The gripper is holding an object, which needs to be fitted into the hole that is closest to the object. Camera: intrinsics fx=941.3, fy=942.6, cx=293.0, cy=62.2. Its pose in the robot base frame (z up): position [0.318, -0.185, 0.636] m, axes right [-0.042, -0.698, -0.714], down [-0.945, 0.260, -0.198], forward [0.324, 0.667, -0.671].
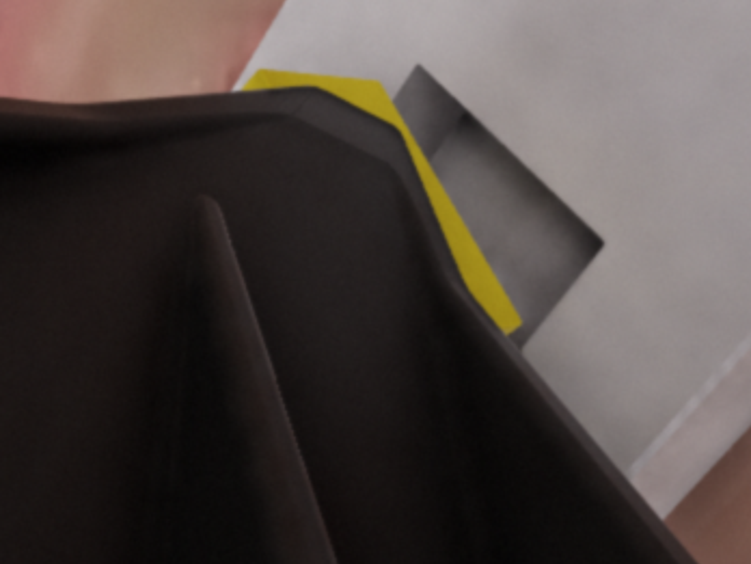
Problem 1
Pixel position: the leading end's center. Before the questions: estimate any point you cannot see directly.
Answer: (357, 269)
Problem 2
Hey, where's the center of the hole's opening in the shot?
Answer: (422, 253)
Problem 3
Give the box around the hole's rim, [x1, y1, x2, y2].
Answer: [284, 62, 606, 467]
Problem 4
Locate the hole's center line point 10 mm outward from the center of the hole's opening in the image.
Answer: (366, 247)
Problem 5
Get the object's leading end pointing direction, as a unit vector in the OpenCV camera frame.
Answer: [0.71, 0.08, 0.70]
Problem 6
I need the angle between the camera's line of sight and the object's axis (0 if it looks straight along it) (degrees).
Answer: 42
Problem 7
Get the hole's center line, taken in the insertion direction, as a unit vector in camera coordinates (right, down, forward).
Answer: [0.71, 0.20, 0.67]
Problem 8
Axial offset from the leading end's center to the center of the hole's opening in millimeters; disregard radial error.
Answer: 6.5 mm
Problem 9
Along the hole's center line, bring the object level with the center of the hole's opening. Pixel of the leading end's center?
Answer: (393, 272)
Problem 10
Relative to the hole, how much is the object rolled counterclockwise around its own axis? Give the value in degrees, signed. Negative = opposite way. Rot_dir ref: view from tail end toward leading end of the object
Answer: -15
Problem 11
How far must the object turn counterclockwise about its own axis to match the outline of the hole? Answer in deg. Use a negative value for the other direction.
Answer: +15
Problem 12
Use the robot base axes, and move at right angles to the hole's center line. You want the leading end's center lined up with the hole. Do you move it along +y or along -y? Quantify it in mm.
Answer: 4.6 mm -y
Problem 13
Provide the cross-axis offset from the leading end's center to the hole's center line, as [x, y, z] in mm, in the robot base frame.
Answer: [1.7, -4.6, 0.0]
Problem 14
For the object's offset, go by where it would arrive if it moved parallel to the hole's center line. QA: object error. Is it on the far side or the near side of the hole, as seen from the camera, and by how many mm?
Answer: Far side, 4.2 mm
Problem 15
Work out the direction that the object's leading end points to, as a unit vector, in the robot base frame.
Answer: [0.12, -0.01, -0.99]
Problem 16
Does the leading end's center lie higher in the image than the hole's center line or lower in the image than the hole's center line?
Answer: lower
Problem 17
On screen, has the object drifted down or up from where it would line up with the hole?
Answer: Down
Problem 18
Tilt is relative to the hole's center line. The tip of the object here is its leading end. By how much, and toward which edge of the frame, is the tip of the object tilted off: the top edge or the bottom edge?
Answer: 7° toward the top edge
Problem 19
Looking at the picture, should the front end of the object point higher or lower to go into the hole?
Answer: lower
